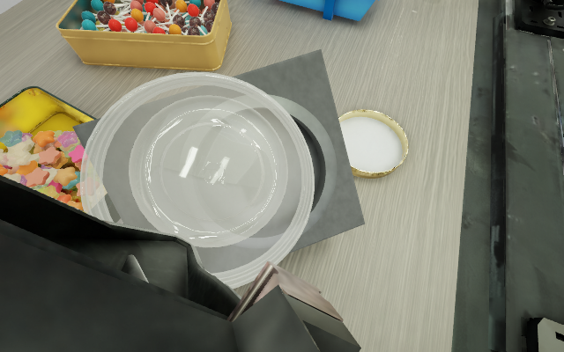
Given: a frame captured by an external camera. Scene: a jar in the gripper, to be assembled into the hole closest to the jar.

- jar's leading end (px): (214, 172)
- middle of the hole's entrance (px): (262, 176)
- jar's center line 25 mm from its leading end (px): (212, 179)
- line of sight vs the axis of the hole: 13 deg
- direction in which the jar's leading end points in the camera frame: [-0.22, -0.14, 0.97]

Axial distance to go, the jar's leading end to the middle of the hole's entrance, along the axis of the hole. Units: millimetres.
Can't tell exactly when looking along the axis: about 0 to 16 mm. A side view would help.
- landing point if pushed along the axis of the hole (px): (215, 169)
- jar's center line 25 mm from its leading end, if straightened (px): (209, 183)

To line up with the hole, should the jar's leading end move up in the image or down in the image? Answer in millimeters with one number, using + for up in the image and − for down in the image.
-5

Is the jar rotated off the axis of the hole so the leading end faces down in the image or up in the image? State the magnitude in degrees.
4 deg down

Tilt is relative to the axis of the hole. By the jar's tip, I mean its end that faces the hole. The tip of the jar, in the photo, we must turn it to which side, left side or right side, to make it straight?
right

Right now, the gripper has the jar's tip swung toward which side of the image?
Left
